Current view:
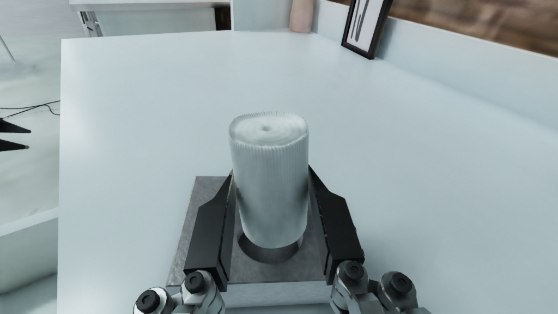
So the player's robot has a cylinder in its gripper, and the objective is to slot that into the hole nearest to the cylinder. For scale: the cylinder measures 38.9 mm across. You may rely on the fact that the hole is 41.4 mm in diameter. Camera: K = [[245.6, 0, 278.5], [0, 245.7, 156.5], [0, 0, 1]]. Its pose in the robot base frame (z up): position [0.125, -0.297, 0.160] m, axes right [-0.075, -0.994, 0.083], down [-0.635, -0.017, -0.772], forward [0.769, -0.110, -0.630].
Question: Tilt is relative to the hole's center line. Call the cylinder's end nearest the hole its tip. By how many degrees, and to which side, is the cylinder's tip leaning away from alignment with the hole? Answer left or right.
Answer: 7 degrees, right

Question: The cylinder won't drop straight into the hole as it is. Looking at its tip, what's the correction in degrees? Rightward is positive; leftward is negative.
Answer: -7°

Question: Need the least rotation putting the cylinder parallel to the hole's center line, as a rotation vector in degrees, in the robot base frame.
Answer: [6, -6, 0]

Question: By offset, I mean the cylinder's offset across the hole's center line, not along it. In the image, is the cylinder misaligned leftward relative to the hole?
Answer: No

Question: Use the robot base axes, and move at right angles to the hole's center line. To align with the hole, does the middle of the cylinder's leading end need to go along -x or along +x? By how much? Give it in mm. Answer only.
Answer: 0.2 mm -x

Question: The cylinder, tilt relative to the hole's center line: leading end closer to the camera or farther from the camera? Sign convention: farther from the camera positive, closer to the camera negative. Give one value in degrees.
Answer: -5

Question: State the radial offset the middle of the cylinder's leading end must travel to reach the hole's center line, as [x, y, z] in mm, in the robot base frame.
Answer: [-0.2, 2.2, 0.0]

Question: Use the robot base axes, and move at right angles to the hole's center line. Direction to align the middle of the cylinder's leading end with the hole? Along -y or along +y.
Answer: +y

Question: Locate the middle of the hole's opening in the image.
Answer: (269, 230)

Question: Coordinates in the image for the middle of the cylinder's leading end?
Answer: (274, 222)

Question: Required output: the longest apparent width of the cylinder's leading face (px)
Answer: 63

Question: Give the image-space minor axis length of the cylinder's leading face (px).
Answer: 50

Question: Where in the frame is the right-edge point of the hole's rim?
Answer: (303, 234)

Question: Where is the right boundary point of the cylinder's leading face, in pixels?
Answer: (306, 223)

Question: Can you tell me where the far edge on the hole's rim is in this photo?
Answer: (272, 204)

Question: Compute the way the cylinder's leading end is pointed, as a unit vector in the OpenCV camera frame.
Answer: [0.04, 0.83, 0.55]

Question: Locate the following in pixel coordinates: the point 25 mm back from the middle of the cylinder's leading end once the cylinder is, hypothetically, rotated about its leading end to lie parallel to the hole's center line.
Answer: (277, 193)

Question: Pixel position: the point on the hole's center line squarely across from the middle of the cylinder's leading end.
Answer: (270, 222)

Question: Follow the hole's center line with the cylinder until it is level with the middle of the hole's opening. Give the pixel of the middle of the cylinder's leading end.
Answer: (273, 230)

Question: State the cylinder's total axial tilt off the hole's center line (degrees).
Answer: 9
